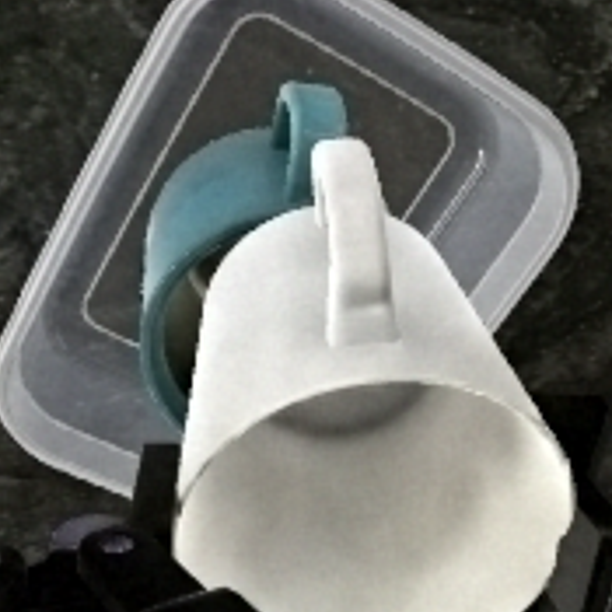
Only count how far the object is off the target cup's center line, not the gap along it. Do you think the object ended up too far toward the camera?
Yes
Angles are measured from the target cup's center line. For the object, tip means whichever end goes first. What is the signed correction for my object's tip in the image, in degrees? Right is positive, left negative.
-2°
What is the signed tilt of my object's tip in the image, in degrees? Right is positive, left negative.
2°
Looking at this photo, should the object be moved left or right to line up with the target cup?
It should be moved left.
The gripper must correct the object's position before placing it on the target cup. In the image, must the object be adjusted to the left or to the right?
To the left
